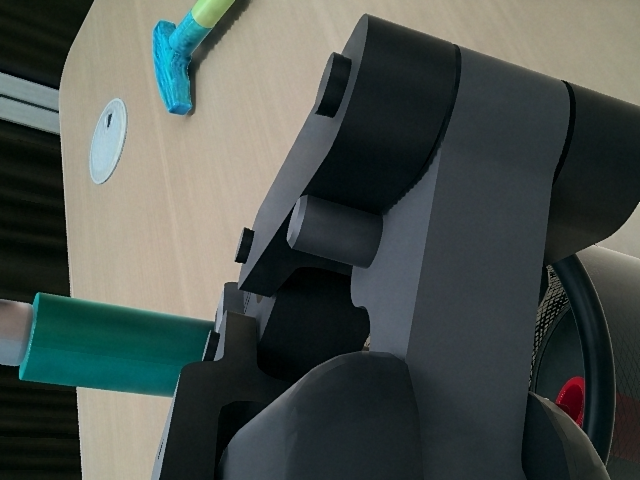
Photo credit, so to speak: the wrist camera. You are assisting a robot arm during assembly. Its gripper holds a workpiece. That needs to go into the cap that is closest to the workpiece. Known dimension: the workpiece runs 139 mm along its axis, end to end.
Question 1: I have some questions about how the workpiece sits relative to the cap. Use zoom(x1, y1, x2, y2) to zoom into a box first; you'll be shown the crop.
zoom(520, 360, 640, 480)
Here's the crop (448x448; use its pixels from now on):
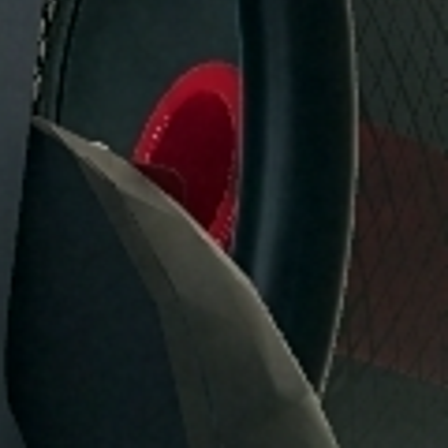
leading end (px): x=177, y=195
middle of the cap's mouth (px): x=182, y=176
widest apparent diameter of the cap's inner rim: 178 px
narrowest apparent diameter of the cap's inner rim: 83 px
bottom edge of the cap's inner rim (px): x=155, y=262
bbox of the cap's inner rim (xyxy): [135, 90, 231, 263]
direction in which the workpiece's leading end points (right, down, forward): [0.89, 0.20, 0.40]
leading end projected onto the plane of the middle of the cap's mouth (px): x=224, y=211
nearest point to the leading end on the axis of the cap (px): x=137, y=160
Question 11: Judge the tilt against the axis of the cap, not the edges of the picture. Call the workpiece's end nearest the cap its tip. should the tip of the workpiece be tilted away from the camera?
no
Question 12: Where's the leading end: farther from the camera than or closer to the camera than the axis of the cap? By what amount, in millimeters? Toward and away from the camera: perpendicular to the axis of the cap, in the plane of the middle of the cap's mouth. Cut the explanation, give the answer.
closer, 7.3 mm
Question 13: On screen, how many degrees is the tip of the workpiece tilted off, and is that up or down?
9°, up
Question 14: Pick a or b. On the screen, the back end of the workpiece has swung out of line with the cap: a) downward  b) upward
a
